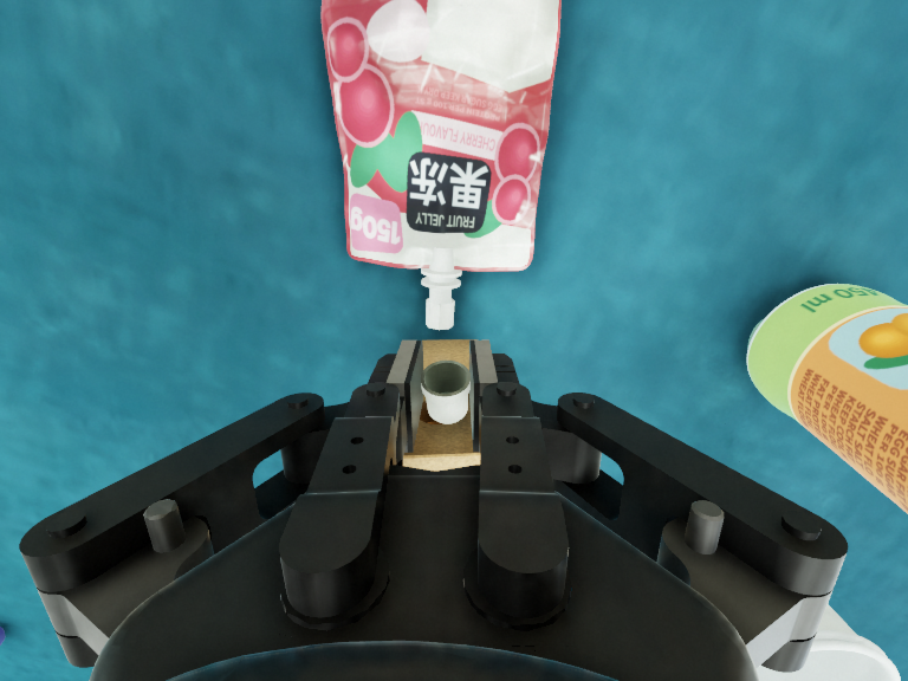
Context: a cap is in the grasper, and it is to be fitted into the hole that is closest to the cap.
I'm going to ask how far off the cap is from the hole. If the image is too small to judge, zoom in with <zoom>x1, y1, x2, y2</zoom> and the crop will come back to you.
<zoom>390, 330, 530, 470</zoom>
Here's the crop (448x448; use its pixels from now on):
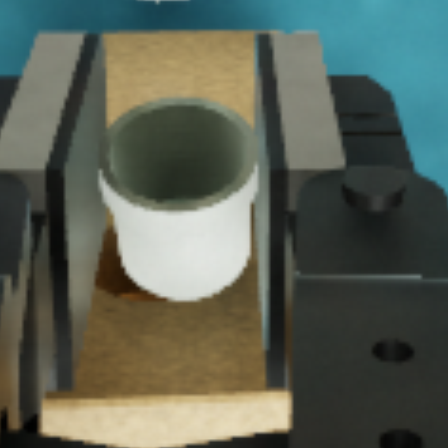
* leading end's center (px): (186, 257)
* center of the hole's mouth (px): (152, 258)
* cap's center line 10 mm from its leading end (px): (181, 196)
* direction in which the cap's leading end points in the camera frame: [0.04, 0.75, 0.65]
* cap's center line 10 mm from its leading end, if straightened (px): (188, 179)
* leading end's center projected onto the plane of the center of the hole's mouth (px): (185, 272)
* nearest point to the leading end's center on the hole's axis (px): (152, 244)
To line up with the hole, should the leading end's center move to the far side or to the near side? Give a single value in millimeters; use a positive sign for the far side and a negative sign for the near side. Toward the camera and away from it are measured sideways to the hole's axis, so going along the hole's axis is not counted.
+2.6
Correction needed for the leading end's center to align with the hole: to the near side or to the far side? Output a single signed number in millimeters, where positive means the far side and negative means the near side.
+2.6
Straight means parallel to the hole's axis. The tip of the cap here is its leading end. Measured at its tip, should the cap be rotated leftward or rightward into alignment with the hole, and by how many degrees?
Leftward, 4°
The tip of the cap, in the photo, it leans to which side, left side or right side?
right
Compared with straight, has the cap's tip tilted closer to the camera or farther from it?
Farther from the camera.
